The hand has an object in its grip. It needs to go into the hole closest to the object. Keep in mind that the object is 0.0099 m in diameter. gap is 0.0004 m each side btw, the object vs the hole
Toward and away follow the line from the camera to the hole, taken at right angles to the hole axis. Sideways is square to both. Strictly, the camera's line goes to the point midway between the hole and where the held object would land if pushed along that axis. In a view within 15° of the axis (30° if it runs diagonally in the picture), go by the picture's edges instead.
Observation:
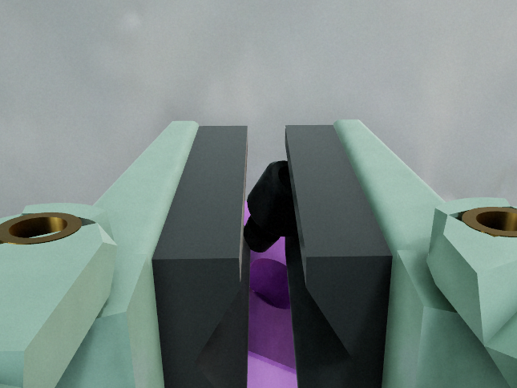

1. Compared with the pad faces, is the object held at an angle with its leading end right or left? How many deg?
28° left

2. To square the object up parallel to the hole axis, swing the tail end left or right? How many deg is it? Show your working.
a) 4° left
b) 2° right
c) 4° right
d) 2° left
Leading end at (253, 242)
10 mm back along its center line: (283, 201)
If it were straight, that would be at (281, 199)
The difference has a component of 2.3 px right
At about 6.51 px/mm, that's 2.3 / 6.51 = 0.4 mm
Its tail end leans asin(0.4 / 10) = 2° that way, so its leading end points left
Final answer: d

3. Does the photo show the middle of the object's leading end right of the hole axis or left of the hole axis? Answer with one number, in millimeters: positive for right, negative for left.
-6.8

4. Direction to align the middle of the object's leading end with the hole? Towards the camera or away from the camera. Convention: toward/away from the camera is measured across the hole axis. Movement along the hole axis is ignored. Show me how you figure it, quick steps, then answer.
Leading end at (253, 242), hole at (275, 283)
Gap along the axis ≈ 3.4 mm
Pushed straight in, it lands at (245, 255)
Its miss has a component of 5.6 px away from the camera
Scale that way ≈ 3.87 px/mm
Offset = 5.6 / 3.87 = 1.4 mm
Final answer: towards
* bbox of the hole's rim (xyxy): [246, 258, 304, 309]
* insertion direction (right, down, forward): [-0.46, 0.62, 0.63]
